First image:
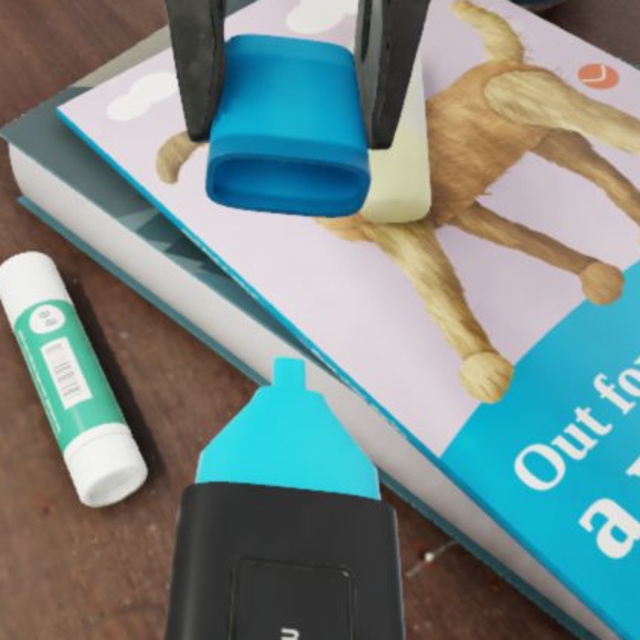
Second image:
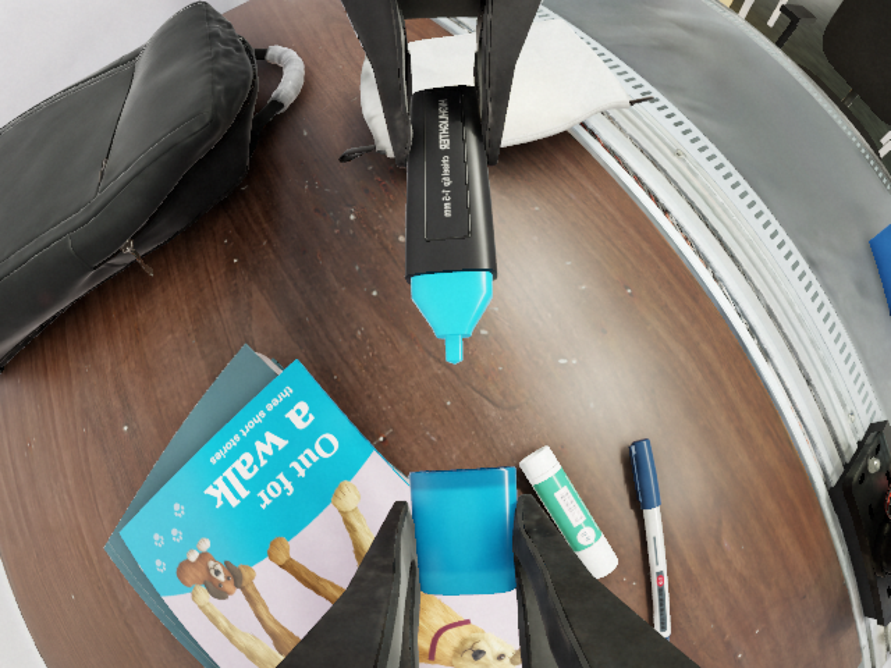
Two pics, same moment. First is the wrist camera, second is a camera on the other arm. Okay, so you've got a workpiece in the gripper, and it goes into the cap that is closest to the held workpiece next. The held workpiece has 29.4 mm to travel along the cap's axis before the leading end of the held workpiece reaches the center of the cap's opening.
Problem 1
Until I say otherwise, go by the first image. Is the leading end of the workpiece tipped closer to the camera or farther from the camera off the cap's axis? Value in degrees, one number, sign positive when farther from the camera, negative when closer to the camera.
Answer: 7

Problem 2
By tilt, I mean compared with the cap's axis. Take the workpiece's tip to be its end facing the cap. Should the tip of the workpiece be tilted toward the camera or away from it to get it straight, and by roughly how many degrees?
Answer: Toward the camera, 7°

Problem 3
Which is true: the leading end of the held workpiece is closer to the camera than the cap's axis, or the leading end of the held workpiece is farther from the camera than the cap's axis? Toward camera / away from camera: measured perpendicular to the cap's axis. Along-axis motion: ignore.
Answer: Farther

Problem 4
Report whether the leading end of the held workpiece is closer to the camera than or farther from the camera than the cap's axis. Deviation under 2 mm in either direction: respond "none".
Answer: Farther

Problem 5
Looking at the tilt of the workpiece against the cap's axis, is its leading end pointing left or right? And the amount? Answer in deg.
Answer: Right, 1 deg
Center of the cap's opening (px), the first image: (287, 186)
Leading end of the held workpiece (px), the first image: (289, 358)
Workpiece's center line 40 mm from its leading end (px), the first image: (283, 632)
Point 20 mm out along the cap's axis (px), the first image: (287, 283)
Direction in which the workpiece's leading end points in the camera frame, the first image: [0.03, -0.70, 0.71]
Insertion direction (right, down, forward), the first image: [0.01, -0.78, 0.62]
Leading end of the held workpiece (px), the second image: (454, 364)
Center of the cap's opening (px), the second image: (462, 470)
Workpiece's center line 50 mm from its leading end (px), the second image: (449, 205)
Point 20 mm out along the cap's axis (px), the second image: (458, 393)
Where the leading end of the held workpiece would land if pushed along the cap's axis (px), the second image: (460, 469)
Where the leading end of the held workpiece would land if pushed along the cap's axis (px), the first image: (289, 210)
